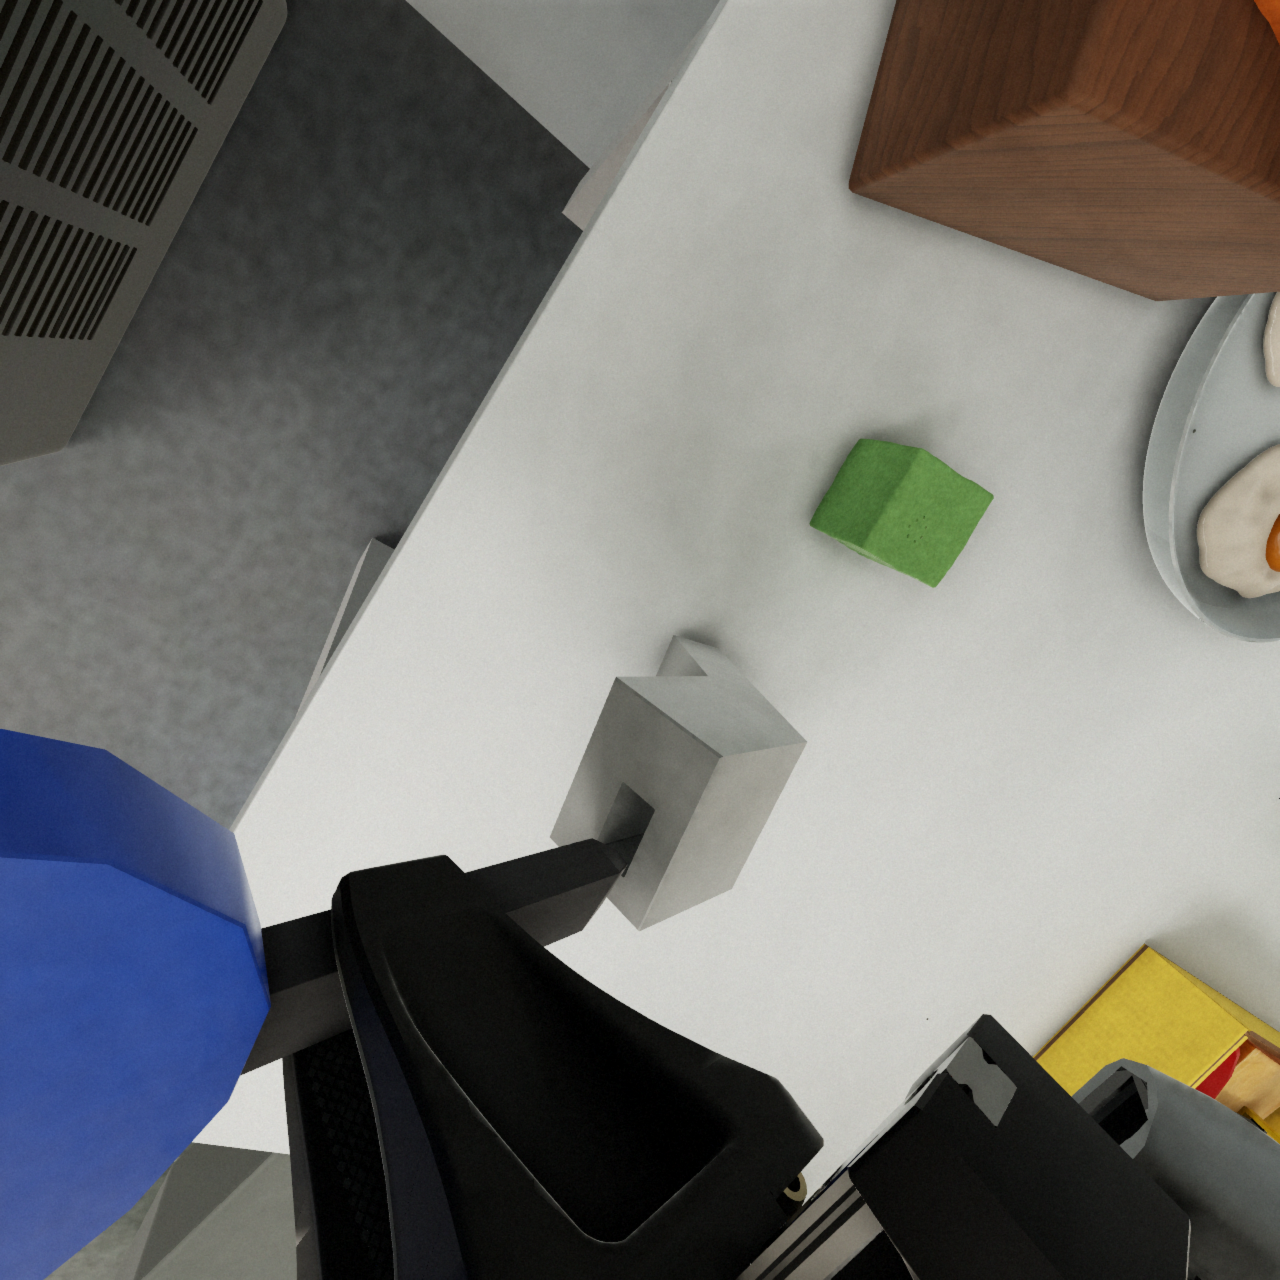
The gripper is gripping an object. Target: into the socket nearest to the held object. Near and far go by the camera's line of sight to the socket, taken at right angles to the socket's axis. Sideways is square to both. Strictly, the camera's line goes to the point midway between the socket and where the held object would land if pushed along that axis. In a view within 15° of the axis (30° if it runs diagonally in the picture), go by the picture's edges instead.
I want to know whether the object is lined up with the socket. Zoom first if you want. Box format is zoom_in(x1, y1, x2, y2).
zoom_in(460, 700, 760, 1000)
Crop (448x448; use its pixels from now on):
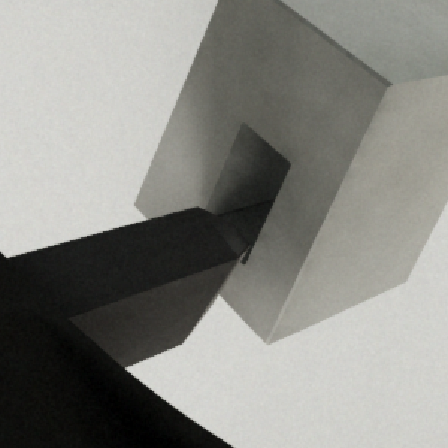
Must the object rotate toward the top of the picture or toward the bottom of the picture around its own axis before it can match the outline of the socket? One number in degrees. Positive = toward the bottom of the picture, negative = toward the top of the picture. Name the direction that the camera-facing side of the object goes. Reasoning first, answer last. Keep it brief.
Across its leading end, its midline runs from (211, 249) to (233, 277)
Matched to the socket, that would run from (210, 251) to (234, 276)
So it's rolled about 8° toward the bottom of the picture
=> -8
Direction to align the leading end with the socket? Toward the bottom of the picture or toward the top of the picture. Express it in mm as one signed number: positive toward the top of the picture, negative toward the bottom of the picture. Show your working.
Leading end at (222, 263), socket at (243, 193)
Gap along the axis ≈ 5.9 mm
Pushed straight in, it lands at (245, 255)
Its miss has a component of 60.1 px toward the bottom of the picture
Scale that way ≈ 6.12 px/mm
Offset = 60.1 / 6.12 = 9.8 mm
=> +9.8
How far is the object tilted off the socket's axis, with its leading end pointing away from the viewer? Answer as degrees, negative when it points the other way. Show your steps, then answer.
If it were straight, the object would be seen about 45° from end-on
It's seen about 44° from end-on
Its rear end leans 45 - 44 = 1° toward the viewer, so its leading end points away from the viewer
=> +1
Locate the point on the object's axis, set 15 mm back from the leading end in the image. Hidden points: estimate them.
(157, 286)
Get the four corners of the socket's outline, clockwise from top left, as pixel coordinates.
(243, 121), (291, 163), (244, 266), (199, 220)
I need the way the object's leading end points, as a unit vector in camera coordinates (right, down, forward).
[0.63, 0.04, 0.78]
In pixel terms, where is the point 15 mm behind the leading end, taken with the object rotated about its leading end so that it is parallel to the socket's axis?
(156, 286)
